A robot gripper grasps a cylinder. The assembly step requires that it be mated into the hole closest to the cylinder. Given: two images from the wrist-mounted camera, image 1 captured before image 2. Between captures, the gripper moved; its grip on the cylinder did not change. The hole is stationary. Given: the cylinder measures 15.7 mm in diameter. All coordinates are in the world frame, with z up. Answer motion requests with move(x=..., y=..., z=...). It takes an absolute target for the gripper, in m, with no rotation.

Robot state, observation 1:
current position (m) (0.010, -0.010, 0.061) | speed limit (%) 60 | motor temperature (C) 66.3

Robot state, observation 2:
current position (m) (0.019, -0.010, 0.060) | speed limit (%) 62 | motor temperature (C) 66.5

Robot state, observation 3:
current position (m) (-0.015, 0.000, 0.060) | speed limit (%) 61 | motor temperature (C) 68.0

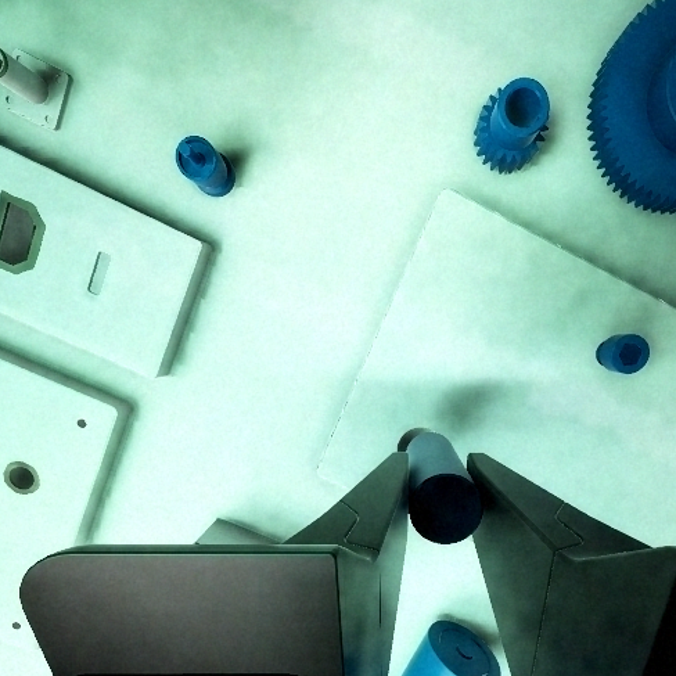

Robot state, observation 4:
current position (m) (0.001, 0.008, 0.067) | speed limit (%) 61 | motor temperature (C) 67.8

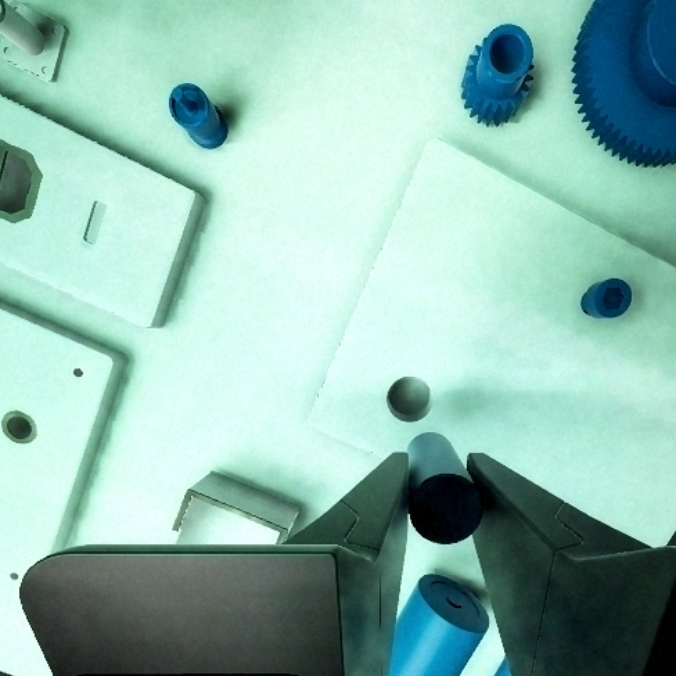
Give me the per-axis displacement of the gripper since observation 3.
(0.016, 0.008, 0.007)

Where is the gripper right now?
(0.001, 0.008, 0.067)

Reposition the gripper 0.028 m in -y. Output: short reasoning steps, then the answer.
Now at (0.001, 0.008, 0.067)
Move by (0.000, -0.028, 0.000)
x: 0.001 + 0.000 = 0.001
y: 0.008 - 0.028 = -0.020
z: 0.067 + 0.000 = 0.067
So: move(x=0.001, y=-0.020, z=0.067)
